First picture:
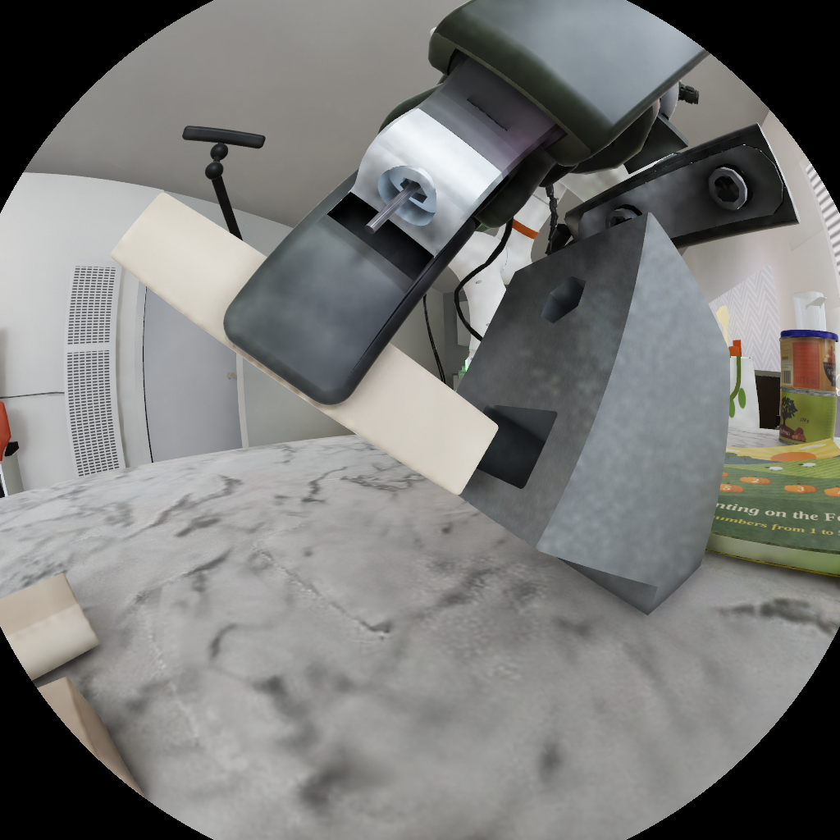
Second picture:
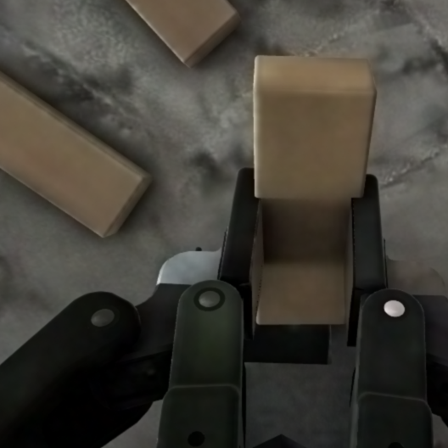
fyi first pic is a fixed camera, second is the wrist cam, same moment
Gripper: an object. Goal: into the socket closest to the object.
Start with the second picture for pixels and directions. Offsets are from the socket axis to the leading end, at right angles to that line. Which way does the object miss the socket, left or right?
right
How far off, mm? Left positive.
-3.9 mm
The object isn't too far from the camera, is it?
Yes, it is.
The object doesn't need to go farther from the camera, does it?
No, it doesn't.
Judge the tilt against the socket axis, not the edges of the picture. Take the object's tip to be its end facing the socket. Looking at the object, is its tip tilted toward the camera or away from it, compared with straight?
away
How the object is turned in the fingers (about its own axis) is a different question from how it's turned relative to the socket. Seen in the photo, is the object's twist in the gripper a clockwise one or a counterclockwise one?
It's a counterclockwise twist.
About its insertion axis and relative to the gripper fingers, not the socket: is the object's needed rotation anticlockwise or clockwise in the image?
clockwise
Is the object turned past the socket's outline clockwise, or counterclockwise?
counterclockwise
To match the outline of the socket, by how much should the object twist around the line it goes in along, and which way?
Clockwise, 3°.
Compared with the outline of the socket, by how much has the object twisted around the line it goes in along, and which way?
Anticlockwise, 3°.
